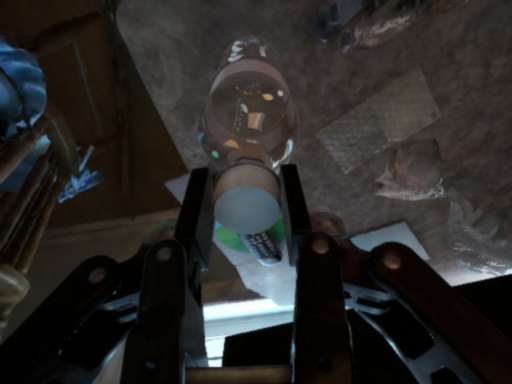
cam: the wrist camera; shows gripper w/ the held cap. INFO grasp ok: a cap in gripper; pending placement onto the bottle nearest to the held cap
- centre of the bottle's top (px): (247, 176)
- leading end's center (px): (247, 188)
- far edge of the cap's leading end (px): (246, 213)
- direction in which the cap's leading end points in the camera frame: [0.00, -0.63, 0.78]
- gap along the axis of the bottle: 13.3 mm
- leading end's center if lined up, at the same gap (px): (247, 194)
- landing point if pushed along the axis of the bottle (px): (248, 171)
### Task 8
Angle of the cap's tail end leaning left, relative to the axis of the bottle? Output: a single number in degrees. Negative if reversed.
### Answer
0
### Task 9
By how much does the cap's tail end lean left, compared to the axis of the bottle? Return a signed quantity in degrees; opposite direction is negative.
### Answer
0
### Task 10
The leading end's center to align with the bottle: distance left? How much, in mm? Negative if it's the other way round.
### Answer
0.1
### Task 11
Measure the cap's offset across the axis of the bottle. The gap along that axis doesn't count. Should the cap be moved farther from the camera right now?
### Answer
Yes
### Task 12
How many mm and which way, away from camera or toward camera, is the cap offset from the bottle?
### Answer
3.2 mm toward the camera.
